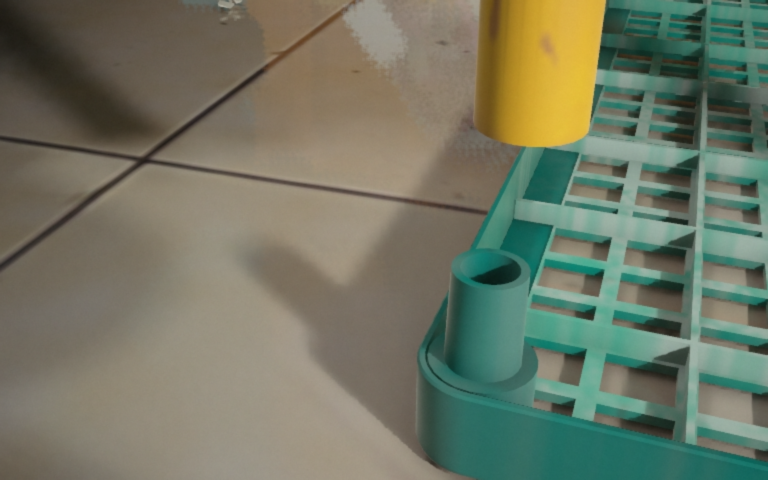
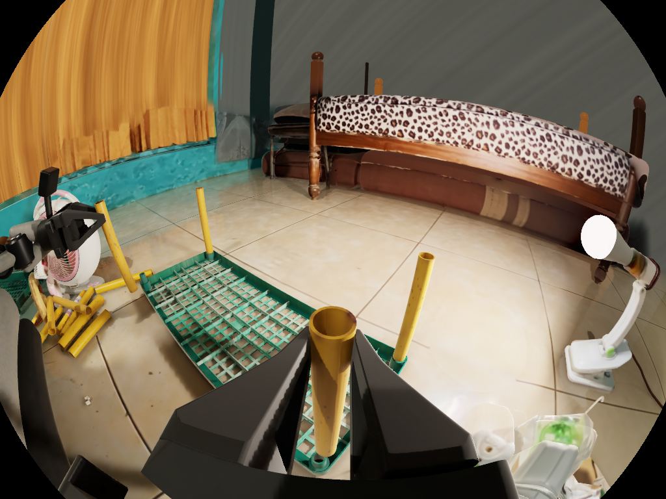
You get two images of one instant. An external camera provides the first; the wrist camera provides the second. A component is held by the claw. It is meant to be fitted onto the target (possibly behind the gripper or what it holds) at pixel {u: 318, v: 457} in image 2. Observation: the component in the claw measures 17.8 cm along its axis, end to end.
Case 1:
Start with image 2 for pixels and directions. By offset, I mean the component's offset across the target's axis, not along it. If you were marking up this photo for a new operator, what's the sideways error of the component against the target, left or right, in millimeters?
Right, 7.0 mm

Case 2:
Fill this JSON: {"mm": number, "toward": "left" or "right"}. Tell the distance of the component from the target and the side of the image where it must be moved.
{"mm": 7.0, "toward": "left"}

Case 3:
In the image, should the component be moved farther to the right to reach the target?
No

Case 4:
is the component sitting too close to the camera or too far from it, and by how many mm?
too far from the camera, 1.4 mm
